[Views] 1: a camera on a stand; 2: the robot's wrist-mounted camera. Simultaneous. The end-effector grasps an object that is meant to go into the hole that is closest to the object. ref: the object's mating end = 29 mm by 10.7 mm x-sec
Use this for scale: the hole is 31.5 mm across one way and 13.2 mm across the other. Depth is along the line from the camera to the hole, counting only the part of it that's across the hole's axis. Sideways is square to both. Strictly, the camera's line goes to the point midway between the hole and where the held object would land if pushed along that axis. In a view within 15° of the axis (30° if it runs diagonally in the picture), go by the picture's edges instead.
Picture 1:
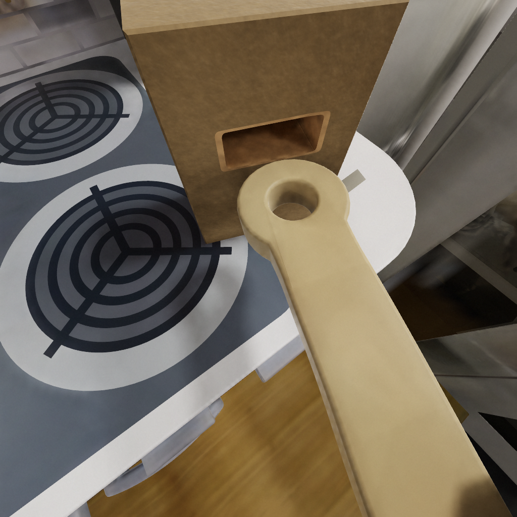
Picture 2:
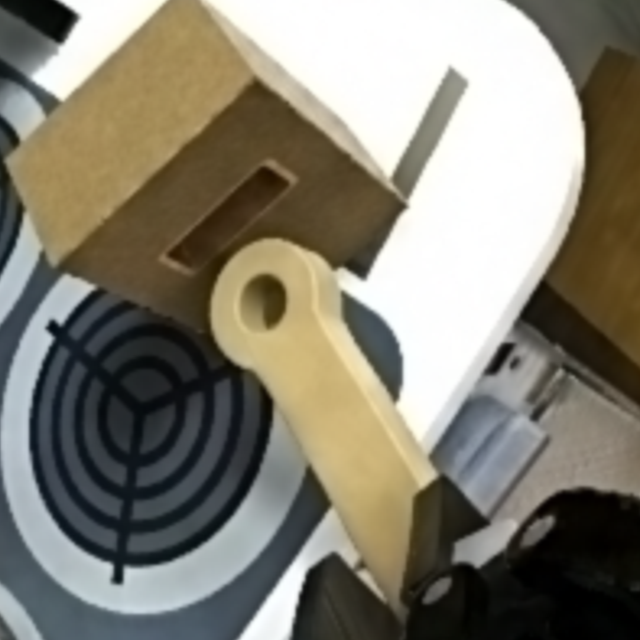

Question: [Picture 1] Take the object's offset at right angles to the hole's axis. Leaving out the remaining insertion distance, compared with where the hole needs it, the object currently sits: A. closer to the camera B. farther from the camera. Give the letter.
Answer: B
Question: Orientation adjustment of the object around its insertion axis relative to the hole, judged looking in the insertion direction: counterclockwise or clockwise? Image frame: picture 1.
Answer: clockwise
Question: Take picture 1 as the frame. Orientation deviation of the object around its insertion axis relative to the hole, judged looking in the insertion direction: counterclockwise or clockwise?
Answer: counterclockwise
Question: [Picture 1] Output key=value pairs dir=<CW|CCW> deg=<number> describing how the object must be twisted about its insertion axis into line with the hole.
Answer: dir=CW deg=6
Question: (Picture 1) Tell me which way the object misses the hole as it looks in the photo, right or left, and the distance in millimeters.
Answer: Left, 3.5 millimeters
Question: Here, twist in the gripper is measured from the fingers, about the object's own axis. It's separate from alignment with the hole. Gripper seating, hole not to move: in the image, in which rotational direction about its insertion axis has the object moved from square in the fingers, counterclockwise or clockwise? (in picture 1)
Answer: Counterclockwise
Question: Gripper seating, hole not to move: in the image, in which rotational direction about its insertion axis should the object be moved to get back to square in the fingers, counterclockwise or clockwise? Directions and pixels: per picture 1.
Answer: Clockwise
